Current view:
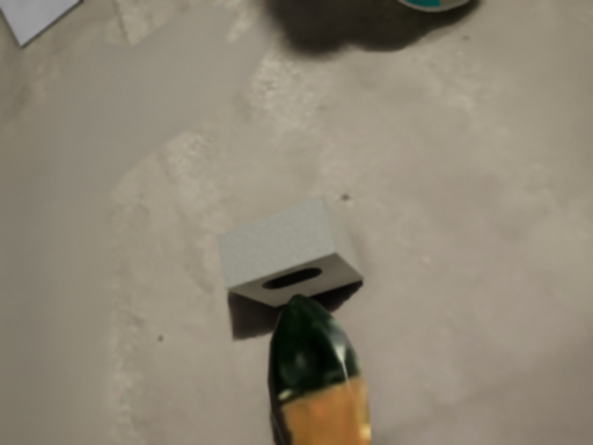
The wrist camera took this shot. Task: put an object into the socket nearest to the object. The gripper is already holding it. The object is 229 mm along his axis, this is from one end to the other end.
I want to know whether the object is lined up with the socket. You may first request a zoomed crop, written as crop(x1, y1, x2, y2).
crop(190, 215, 420, 445)
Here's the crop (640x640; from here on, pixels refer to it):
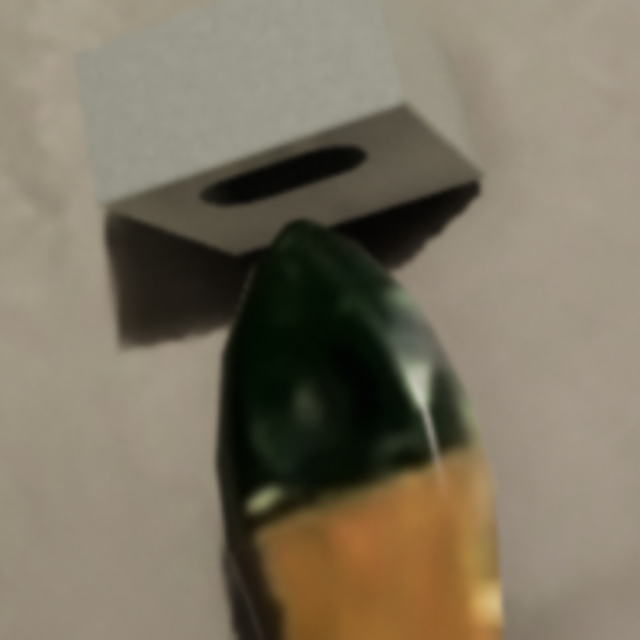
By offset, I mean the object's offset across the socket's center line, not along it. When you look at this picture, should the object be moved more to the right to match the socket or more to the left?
left
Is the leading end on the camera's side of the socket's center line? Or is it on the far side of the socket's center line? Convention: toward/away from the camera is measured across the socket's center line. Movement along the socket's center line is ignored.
far side
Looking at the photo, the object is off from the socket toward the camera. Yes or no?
No
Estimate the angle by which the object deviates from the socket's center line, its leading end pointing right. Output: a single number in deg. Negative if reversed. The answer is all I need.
0.5
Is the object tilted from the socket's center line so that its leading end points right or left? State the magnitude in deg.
right, 0.5°
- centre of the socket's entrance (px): (283, 177)
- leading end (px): (298, 223)
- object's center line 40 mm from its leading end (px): (358, 513)
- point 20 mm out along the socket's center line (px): (312, 312)
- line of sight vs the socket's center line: 73.1°
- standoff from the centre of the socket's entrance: 7 mm
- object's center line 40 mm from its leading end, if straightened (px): (361, 513)
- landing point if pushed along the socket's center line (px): (289, 181)
